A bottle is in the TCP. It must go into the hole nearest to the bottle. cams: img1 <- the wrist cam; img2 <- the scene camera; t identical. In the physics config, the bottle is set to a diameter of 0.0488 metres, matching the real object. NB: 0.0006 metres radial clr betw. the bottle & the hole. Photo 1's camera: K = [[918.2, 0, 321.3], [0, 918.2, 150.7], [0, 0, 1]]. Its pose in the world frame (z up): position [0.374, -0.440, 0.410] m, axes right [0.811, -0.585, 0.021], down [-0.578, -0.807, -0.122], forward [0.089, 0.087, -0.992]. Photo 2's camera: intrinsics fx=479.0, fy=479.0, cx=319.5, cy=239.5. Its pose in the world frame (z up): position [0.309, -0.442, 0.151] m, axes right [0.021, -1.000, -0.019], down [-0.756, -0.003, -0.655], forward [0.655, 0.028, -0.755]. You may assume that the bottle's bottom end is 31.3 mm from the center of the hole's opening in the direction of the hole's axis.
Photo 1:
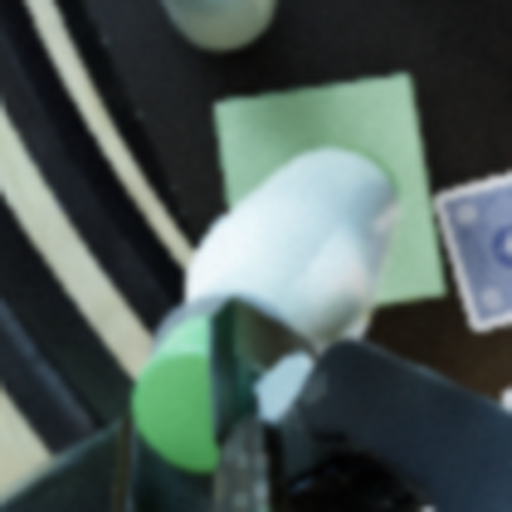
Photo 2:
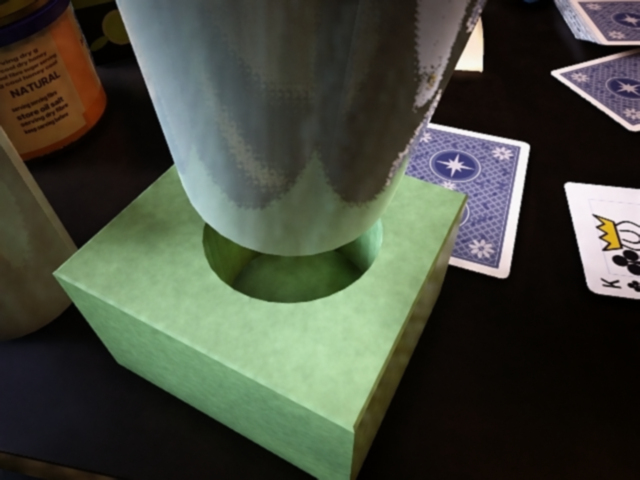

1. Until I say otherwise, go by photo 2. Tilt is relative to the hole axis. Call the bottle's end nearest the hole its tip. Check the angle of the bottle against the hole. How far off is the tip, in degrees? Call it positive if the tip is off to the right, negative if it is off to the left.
-4°
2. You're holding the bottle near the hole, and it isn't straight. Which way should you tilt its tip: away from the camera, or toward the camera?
toward
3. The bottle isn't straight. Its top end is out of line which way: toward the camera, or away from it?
toward
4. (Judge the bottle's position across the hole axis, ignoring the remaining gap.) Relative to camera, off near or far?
Near
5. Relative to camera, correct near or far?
Far
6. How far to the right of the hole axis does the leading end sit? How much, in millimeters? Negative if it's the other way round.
1.3
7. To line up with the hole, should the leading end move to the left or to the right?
Left
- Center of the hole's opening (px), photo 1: [339, 207]
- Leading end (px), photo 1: [332, 216]
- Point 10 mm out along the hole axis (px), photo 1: [340, 205]
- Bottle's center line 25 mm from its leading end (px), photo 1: [320, 233]
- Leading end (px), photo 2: [291, 153]
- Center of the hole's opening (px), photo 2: [292, 227]
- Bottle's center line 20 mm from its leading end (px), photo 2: [294, 93]
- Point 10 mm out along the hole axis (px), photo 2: [290, 202]
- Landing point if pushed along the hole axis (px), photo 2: [298, 244]
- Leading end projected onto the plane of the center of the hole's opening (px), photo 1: [329, 220]
